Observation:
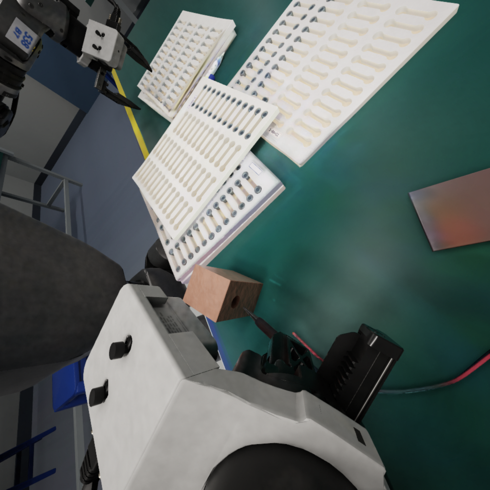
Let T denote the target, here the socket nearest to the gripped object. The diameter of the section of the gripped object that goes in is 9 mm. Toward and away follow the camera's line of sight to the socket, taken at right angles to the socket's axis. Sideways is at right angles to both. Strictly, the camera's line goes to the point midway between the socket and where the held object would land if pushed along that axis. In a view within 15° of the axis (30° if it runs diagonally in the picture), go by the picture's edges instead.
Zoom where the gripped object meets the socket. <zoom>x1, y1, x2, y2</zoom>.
<zoom>200, 250, 300, 350</zoom>
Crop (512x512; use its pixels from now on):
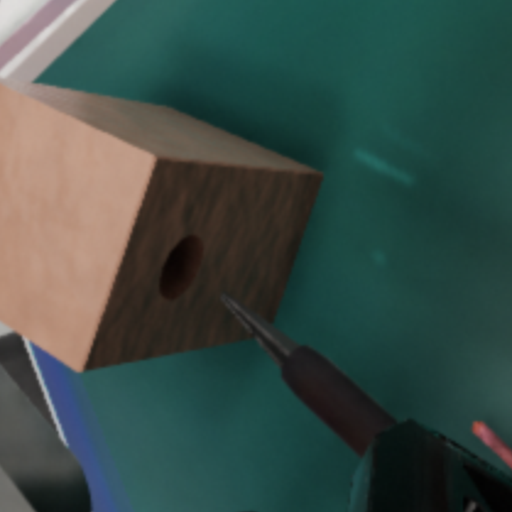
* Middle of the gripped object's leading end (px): (222, 294)
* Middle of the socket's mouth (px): (181, 267)
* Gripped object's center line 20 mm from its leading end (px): (286, 353)
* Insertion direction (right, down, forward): [-0.80, -0.26, 0.54]
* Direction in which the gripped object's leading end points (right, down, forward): [-0.61, -0.33, 0.72]
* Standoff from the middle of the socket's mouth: 10.2 mm
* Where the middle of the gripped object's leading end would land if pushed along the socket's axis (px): (183, 273)
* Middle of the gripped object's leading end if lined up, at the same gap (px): (220, 288)
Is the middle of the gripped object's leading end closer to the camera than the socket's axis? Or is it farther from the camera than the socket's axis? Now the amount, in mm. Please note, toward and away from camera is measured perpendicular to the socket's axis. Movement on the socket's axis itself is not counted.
1.9 mm farther
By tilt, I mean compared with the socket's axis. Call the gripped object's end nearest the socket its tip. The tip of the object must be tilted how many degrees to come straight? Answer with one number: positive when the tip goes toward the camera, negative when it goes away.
+11°
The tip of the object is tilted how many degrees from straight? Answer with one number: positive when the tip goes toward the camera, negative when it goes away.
-11°
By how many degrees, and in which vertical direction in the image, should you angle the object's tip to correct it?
11° down
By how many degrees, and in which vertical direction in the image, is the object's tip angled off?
11° up
